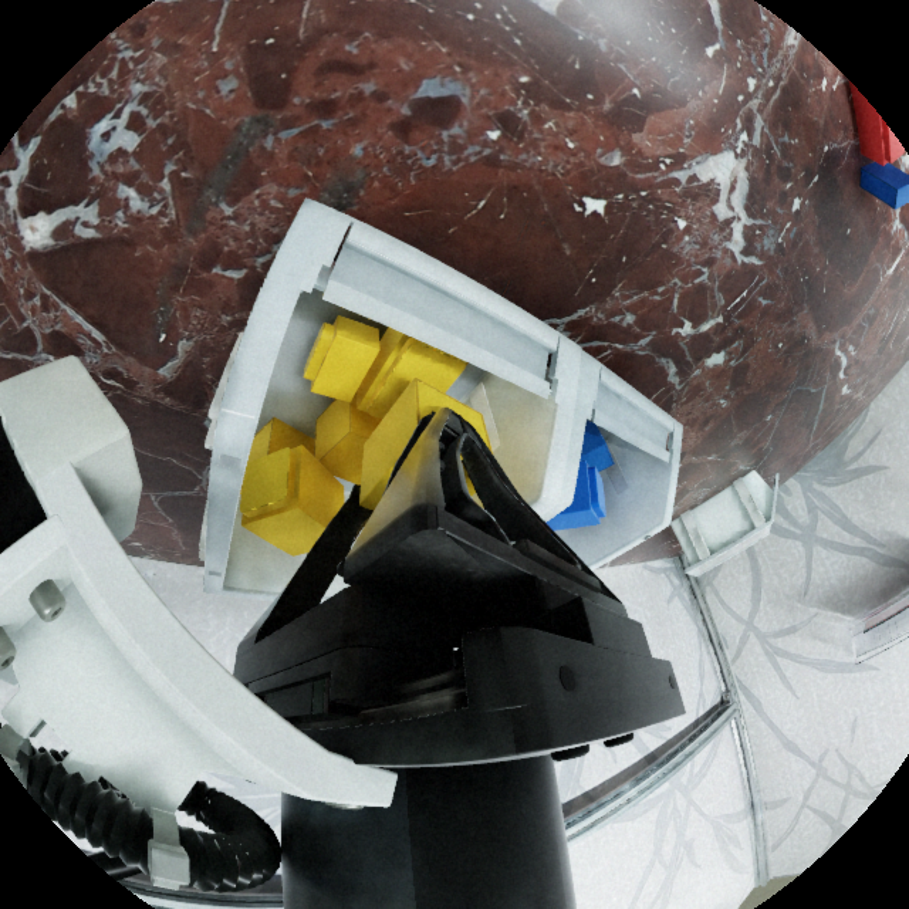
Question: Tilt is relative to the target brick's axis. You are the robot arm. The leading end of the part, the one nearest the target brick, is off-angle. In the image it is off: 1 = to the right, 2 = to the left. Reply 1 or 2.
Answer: 1
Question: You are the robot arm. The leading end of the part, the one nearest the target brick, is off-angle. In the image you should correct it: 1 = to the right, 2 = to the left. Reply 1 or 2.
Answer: 2
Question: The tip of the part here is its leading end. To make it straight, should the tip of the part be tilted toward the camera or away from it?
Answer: The tip should be tilted 9° toward the camera.
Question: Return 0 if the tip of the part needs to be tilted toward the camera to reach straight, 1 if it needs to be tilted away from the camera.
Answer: 0
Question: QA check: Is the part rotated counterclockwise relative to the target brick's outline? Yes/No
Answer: No
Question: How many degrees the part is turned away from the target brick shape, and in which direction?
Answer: 4° clockwise
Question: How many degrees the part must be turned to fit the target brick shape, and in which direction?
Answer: 4° counterclockwise
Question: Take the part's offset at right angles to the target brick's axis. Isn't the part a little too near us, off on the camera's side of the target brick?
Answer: No
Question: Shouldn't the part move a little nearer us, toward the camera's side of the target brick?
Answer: Yes
